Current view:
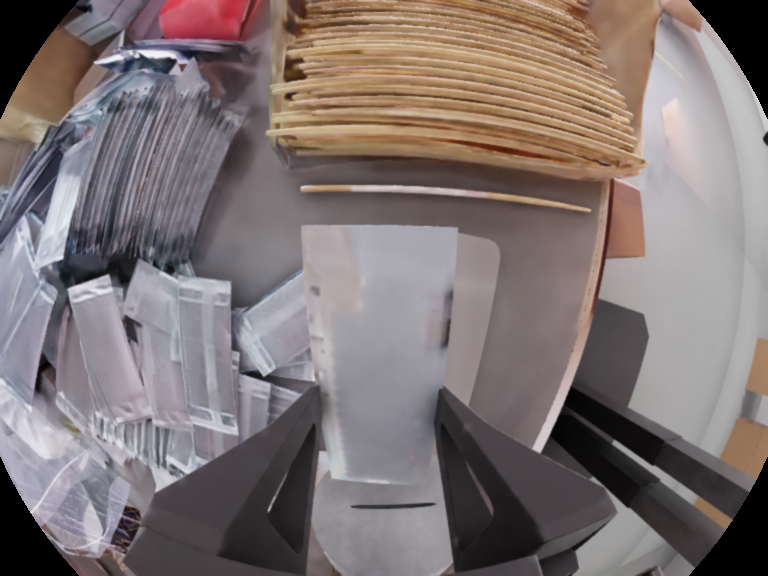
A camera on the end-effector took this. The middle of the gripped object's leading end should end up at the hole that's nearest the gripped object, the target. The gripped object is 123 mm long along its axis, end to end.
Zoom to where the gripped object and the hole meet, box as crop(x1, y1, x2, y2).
crop(150, 176, 550, 576)
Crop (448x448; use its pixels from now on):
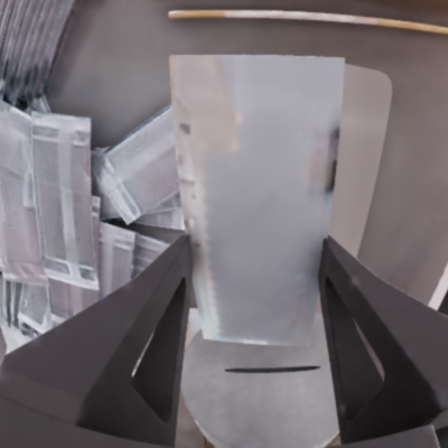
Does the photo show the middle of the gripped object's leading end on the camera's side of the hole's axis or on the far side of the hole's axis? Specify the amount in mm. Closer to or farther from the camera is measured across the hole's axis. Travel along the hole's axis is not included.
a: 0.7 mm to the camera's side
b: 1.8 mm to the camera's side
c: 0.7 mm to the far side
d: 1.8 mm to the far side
d
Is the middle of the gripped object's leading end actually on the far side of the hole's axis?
Yes
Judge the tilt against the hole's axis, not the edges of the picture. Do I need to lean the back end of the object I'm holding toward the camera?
Yes.
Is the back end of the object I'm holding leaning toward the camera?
No.
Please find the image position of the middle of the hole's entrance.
(273, 370)
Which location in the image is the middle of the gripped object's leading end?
(255, 343)
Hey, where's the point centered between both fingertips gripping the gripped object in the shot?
(255, 249)
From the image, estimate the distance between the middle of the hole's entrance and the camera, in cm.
18.0 cm
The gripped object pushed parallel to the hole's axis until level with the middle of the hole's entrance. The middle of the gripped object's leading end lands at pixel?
(255, 366)
